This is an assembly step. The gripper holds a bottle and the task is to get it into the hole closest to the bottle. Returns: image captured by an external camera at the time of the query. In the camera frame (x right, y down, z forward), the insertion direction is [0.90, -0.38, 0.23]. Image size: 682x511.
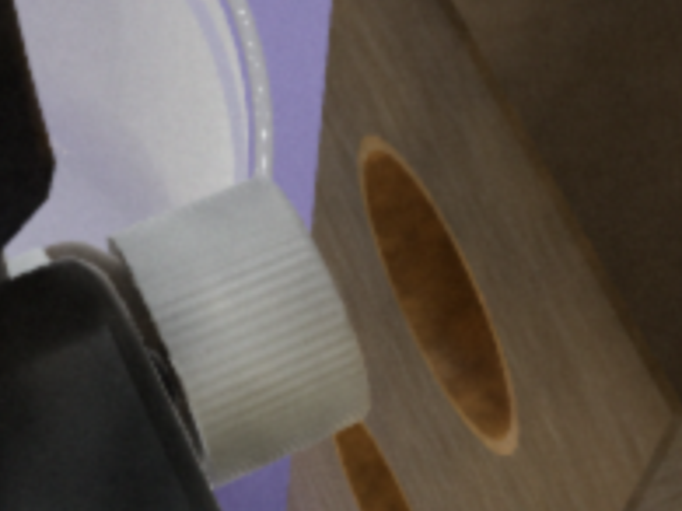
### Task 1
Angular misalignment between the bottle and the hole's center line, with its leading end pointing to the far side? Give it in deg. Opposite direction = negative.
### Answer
-2
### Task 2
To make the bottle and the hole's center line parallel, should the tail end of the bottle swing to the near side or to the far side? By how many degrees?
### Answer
2° to the near side
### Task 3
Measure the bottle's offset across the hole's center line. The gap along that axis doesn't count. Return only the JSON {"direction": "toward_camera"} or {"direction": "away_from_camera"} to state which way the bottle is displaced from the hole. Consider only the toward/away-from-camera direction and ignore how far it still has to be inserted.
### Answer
{"direction": "away_from_camera"}
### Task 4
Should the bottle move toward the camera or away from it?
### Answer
toward
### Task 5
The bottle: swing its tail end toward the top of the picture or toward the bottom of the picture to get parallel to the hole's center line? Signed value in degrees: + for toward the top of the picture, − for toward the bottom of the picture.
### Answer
0
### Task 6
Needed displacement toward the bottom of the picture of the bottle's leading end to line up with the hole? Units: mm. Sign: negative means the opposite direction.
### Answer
+3.9
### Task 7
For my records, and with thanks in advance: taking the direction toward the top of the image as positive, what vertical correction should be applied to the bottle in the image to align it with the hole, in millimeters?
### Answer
-3.9 mm
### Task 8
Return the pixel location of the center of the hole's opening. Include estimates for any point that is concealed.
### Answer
(435, 295)
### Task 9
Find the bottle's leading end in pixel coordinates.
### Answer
(317, 294)
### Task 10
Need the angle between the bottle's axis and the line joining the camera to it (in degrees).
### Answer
81
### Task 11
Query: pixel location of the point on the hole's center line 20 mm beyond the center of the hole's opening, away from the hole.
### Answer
(203, 399)
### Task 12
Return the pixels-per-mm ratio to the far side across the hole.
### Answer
3.0
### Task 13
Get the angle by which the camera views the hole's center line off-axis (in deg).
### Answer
77
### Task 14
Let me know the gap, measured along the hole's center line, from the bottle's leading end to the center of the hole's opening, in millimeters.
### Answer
7.8
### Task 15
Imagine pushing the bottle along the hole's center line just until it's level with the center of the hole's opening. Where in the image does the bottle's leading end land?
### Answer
(405, 255)
